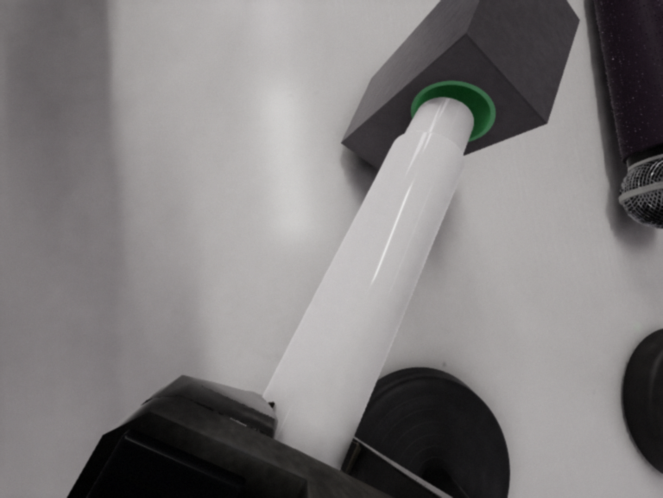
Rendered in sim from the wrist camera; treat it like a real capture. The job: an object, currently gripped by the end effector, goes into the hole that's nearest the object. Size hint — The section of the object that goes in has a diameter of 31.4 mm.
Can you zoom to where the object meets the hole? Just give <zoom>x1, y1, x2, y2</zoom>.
<zoom>303, 30, 663, 390</zoom>
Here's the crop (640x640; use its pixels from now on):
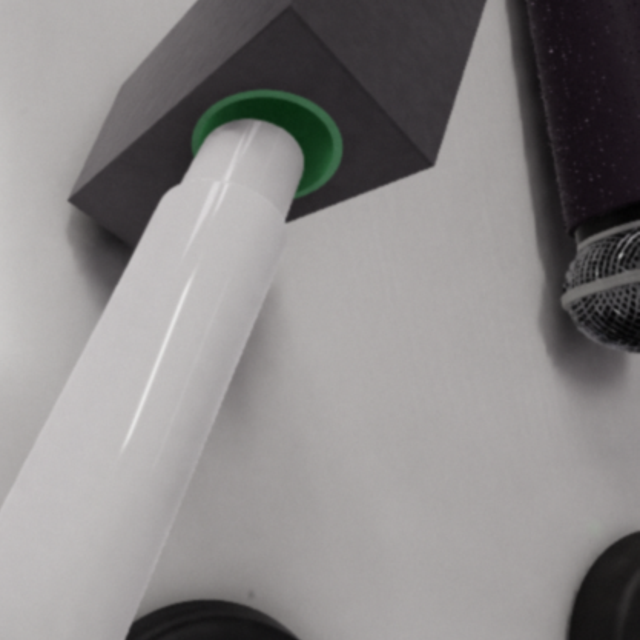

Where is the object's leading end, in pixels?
(251, 159)

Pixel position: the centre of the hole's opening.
(261, 152)

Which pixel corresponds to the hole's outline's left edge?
(199, 137)

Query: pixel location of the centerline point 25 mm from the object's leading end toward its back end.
(213, 241)

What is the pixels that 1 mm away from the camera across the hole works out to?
3.1

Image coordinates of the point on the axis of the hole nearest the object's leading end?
(255, 167)

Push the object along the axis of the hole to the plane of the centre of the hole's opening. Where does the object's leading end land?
(256, 145)

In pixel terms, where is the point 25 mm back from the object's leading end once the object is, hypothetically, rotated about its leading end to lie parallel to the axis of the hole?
(217, 244)

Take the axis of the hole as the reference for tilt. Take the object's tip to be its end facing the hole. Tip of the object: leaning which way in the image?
Right

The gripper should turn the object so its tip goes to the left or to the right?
So the tip goes to the left.

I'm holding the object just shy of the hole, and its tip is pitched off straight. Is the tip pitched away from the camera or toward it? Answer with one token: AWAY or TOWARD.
AWAY

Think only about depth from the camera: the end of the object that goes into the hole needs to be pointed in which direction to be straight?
Toward the camera

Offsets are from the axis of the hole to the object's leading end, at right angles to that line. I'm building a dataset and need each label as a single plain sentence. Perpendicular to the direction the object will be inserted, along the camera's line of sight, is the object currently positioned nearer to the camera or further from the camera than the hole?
It is positioned nearer to the camera.

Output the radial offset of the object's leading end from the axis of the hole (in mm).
2.6
